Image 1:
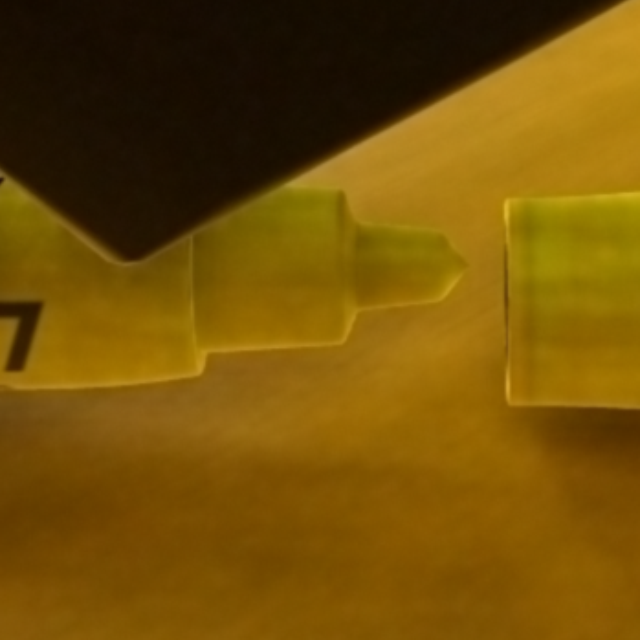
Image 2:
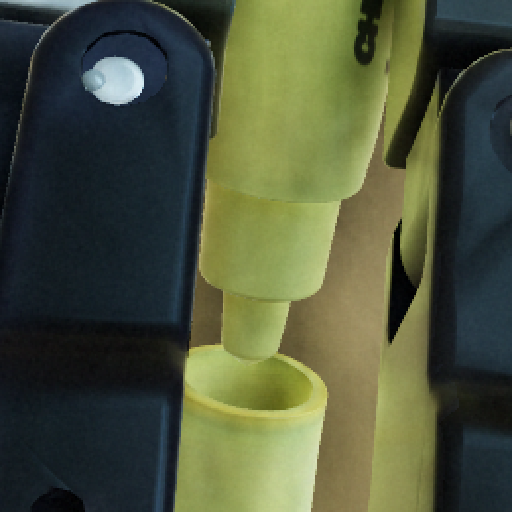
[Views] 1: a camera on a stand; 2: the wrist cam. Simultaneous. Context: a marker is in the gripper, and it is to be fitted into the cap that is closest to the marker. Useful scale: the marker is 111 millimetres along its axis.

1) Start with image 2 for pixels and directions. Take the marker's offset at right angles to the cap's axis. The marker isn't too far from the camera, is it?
No, it isn't.
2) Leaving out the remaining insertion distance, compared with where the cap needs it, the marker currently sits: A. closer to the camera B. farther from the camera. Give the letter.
A
